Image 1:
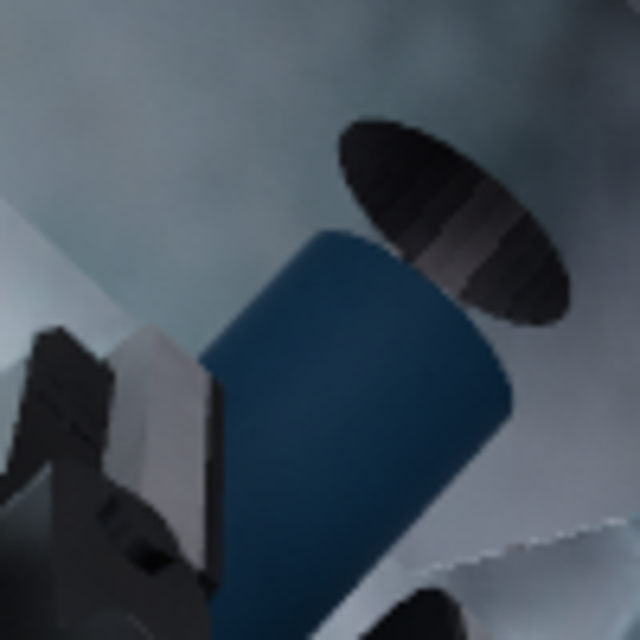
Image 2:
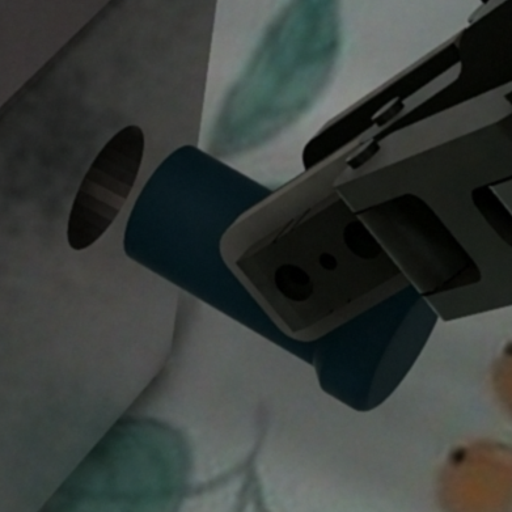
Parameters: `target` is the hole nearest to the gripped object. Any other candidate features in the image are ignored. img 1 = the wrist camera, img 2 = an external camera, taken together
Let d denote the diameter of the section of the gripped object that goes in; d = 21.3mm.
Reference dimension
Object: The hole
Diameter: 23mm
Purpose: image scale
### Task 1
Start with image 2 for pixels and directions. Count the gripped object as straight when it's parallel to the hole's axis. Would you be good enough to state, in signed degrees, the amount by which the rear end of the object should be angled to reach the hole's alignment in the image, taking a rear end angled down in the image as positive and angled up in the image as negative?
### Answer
-2°

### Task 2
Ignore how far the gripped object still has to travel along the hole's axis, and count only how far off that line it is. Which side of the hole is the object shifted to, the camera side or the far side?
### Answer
The far side, 2 mm.

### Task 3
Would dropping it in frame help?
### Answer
Yes

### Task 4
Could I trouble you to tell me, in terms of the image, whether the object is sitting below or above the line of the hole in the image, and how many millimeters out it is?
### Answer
Above, 2 mm
